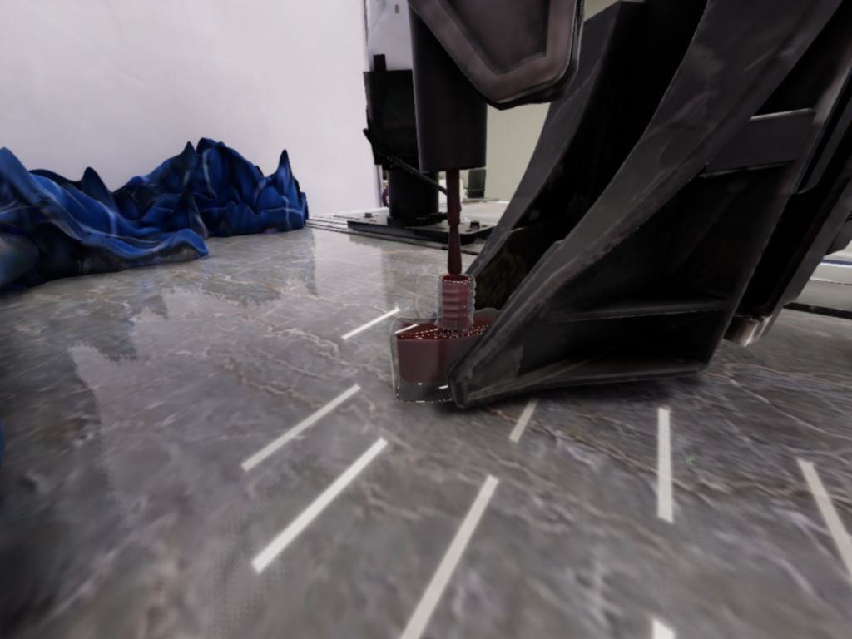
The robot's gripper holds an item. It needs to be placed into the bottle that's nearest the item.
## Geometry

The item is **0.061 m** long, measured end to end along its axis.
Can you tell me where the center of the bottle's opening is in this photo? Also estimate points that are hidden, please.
[455, 277]
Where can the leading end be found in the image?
[454, 274]
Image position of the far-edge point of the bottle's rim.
[456, 273]
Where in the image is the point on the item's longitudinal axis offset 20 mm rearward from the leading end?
[452, 193]
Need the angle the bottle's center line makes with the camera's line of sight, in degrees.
71.2°
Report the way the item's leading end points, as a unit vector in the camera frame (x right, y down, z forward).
[0.07, 0.89, 0.45]
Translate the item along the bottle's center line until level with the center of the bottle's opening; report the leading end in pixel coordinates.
[454, 283]
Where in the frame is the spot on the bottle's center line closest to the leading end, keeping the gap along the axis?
[456, 269]
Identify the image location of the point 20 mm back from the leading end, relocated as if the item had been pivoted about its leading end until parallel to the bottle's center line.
[457, 193]
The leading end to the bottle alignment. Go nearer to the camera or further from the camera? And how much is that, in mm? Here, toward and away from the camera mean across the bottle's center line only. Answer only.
Further, 4.6 mm
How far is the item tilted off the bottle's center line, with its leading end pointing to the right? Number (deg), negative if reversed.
+3.5
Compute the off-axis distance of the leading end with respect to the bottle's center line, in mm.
4.7 mm
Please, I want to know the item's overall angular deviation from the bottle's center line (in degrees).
3.6°
